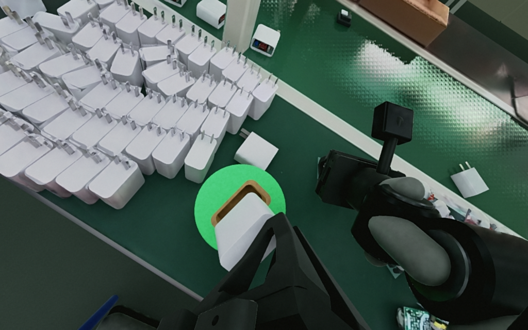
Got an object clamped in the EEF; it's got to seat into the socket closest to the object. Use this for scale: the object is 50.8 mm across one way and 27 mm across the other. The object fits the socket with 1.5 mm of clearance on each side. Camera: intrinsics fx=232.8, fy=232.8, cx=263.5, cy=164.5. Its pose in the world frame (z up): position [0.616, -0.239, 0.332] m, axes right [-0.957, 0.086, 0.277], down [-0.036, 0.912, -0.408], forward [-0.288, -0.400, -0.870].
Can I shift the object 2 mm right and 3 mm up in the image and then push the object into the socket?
No. Swing the object's rear end 7° left and 12° up in the image, pivoting on its leading end. Then make that move, and slide it straight in.

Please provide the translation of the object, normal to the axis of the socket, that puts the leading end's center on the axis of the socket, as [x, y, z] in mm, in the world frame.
[-1.7, -2.8, 1.4]

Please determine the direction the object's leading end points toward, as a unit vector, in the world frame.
[0.00, -0.57, -0.82]

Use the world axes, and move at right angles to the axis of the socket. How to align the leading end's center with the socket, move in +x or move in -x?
-x

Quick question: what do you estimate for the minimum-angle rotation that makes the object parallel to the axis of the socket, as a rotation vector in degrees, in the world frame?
[12, 6, -4]

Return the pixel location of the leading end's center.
x=241, y=218

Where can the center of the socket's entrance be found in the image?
x=241, y=209

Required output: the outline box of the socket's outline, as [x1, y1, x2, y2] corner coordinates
[213, 181, 268, 238]

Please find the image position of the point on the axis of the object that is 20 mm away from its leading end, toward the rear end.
x=246, y=227

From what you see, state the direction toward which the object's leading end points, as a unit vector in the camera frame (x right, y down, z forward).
[-0.27, -0.18, 0.94]

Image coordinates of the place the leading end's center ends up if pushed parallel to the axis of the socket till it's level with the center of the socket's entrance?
x=239, y=212

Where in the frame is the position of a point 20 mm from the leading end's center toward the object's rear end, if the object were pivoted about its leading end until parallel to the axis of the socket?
x=243, y=223
